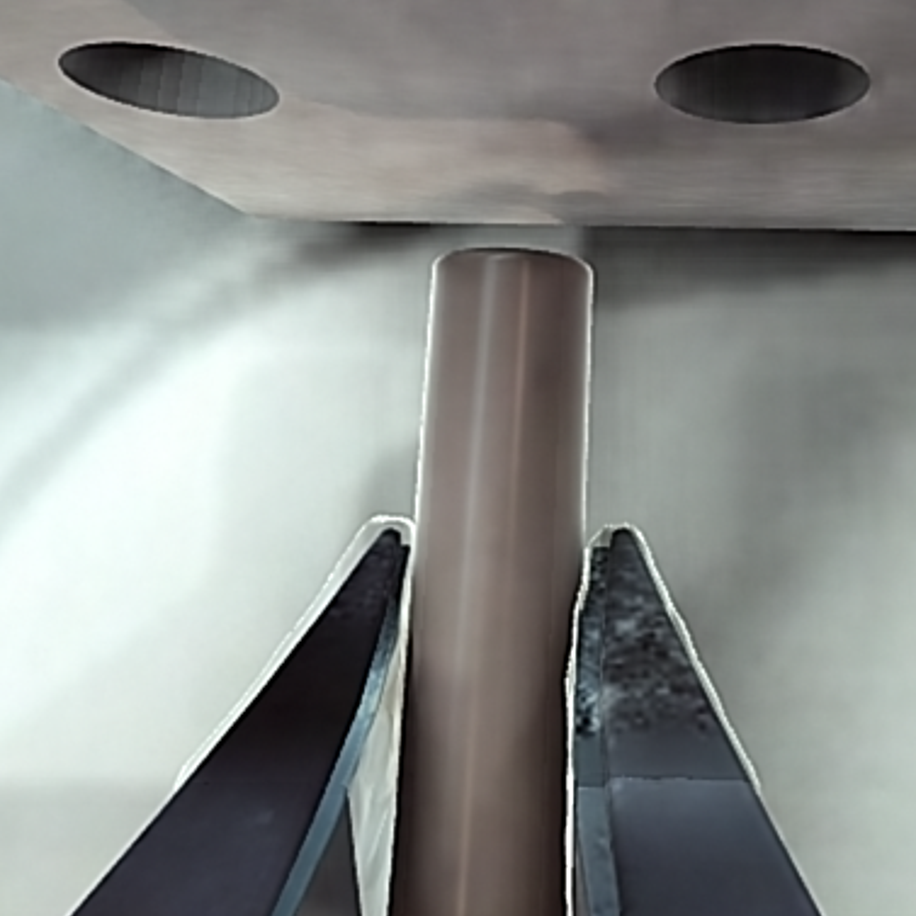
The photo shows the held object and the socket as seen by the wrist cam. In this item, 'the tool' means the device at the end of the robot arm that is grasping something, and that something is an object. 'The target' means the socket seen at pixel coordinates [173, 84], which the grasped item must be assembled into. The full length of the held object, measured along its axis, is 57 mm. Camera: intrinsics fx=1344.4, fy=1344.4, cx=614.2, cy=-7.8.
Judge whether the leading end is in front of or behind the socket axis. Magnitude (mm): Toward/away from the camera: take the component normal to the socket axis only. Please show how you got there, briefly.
Leading end at (513, 263), socket at (173, 84)
Gap along the axis ≈ 9.0 mm
Pushed straight in, it lands at (520, 148)
Its miss has a component of 34.9 px away from the viewer
Scale that way ≈ 3.34 px/mm
Offset = 34.9 / 3.34 = 10.4 mm
Final answer: Behind, 10.4 mm
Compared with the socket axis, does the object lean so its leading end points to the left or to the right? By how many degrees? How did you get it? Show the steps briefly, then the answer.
Leading end at (513, 263)
30 mm back along its center line: (492, 704)
If it were straight, that would be at (487, 704)
The difference has a component of 4.5 px to the right
At about 14.52 px/mm, that's 4.5 / 14.52 = 0.3 mm
Its tail end leans asin(0.3 / 30) = 1° that way, so its leading end points to the left
Final answer: Left, 1°
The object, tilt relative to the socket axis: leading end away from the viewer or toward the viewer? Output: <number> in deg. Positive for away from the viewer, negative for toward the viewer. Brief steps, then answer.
If it were straight, the object would be seen about 81° from end-on
It's seen about 81° from end-on
Its tail end leans 81 - 81 = 0°
Final answer: 0
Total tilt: 1°
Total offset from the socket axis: 27.4 mm
